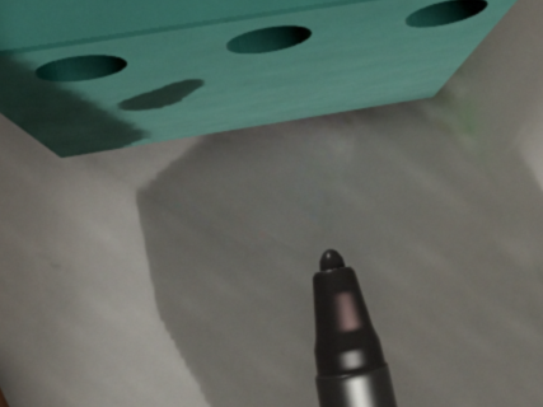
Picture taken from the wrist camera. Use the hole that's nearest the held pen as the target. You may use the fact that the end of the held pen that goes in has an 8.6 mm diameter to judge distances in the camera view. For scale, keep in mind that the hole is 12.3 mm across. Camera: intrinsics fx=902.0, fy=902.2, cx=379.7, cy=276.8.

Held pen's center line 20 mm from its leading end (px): [354, 386]
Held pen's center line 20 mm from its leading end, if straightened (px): [355, 387]
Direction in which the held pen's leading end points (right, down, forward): [-0.18, -0.98, -0.03]
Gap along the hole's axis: 30.7 mm
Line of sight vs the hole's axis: 74°
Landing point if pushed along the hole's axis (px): [288, 37]
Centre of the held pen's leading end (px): [329, 249]

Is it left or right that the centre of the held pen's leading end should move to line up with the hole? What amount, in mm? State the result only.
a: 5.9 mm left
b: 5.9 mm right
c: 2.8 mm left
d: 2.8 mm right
c

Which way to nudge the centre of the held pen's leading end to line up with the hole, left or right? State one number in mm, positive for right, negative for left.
-2.8
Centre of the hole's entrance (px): [269, 40]

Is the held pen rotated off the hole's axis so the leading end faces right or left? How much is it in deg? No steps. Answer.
0°
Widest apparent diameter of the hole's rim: 87 px
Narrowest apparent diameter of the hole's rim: 24 px
